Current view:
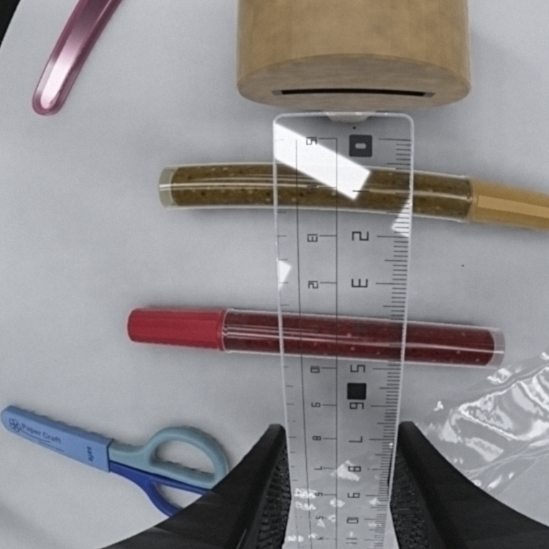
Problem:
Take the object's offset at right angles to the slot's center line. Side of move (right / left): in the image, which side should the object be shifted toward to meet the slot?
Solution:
Right
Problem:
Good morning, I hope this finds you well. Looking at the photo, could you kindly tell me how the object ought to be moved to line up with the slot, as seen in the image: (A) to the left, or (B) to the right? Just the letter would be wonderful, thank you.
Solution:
B
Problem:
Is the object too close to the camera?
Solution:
Yes.
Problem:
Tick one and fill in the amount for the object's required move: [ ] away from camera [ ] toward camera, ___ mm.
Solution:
Away from camera, 7.2 mm
